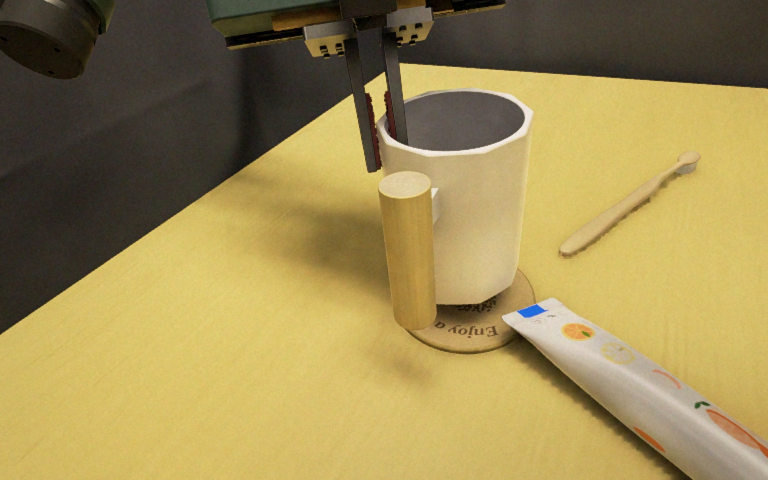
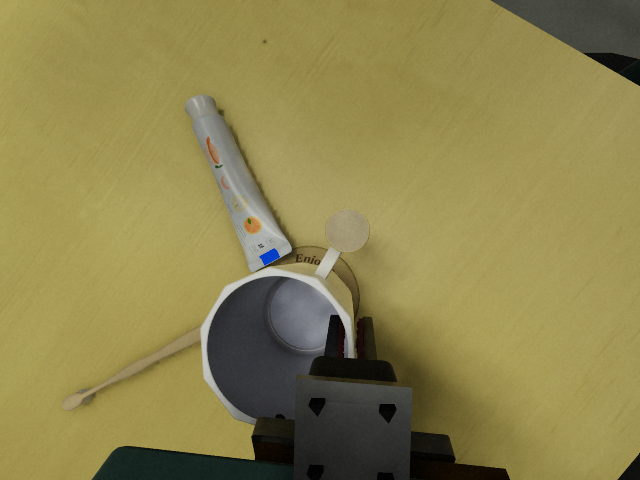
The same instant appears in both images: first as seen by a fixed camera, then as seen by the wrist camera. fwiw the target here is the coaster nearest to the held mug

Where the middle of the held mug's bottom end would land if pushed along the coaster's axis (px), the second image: (310, 305)
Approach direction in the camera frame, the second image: [0.12, 0.04, 0.99]
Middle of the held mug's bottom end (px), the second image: (306, 310)
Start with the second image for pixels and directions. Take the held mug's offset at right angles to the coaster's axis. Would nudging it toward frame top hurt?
No
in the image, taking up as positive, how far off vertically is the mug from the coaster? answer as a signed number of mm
-8 mm
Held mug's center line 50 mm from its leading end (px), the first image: (454, 201)
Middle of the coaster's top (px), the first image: (462, 292)
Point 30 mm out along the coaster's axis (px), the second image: (302, 302)
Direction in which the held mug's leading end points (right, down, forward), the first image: [0.12, 0.77, 0.63]
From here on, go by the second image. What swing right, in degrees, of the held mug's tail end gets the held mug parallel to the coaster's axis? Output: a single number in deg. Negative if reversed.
-0.9
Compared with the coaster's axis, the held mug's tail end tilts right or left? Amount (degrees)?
Right, 0.9°
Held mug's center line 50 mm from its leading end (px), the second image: (295, 323)
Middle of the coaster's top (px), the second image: (307, 296)
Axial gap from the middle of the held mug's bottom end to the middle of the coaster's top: 25 mm
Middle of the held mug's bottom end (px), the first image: (455, 260)
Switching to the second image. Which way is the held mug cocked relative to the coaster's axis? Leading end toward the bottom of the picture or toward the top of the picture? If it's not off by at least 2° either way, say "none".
none
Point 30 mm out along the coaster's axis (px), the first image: (462, 261)
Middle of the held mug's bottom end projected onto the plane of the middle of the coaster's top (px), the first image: (455, 285)
